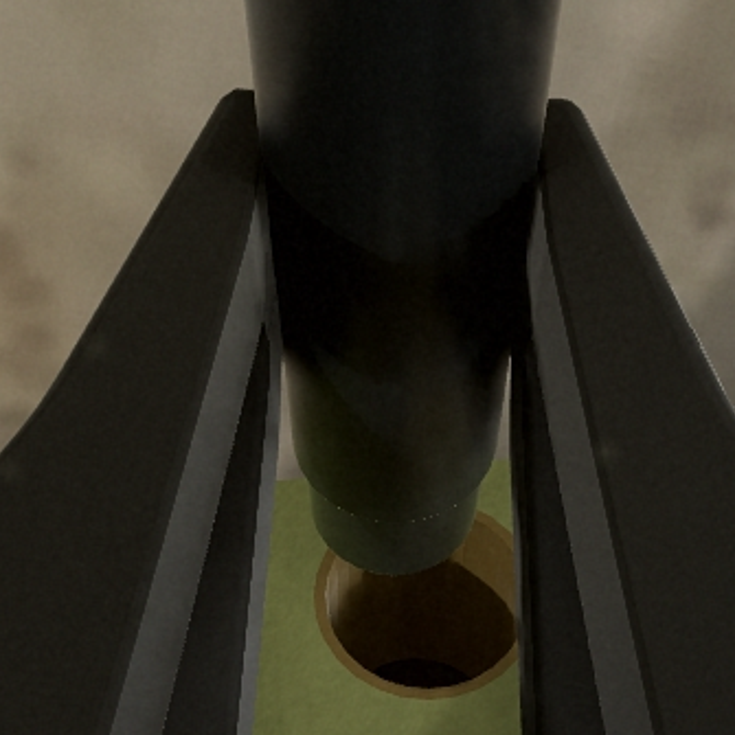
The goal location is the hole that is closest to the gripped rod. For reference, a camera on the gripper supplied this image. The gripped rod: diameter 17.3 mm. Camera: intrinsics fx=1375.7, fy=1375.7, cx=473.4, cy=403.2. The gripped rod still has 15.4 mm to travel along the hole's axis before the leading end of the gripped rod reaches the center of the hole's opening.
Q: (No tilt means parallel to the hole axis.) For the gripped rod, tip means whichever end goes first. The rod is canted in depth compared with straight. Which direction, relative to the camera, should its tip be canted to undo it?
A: Toward the camera
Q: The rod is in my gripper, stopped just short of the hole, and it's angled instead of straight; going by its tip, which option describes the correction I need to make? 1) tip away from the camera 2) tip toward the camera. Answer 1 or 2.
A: 2
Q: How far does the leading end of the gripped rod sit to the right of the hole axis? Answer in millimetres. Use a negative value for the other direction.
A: -3.7
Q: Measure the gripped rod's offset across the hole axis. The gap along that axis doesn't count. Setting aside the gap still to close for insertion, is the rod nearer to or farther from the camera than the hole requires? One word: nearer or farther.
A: farther
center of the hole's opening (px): (427, 594)
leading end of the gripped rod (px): (394, 499)
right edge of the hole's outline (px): (527, 598)
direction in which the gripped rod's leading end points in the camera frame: [-0.06, 0.52, 0.85]
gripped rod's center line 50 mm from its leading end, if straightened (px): (407, 83)
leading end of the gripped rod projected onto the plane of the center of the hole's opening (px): (391, 579)
